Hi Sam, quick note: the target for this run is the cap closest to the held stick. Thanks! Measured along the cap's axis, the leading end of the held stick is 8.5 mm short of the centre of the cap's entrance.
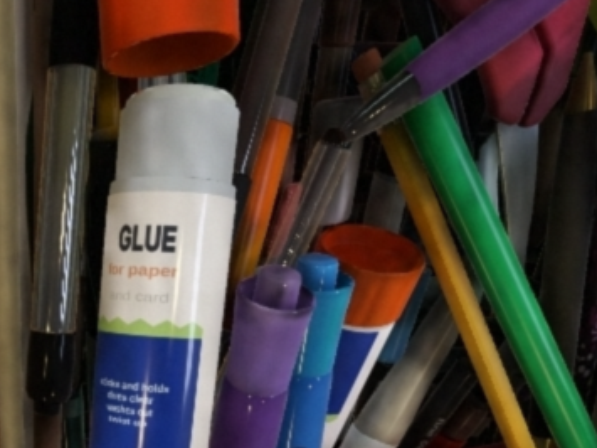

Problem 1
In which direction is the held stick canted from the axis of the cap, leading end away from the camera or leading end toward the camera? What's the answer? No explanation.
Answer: Away
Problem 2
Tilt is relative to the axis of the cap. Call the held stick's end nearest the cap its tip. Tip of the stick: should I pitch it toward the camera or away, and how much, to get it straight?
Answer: Toward, 2.8°
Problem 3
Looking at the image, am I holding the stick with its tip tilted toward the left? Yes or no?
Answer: No
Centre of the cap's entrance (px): [169, 55]
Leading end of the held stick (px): [180, 98]
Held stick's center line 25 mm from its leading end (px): [170, 224]
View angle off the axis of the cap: 73.5 degrees
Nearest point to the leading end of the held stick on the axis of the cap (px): [173, 100]
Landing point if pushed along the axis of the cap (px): [177, 54]
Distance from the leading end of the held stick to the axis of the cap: 1.5 mm
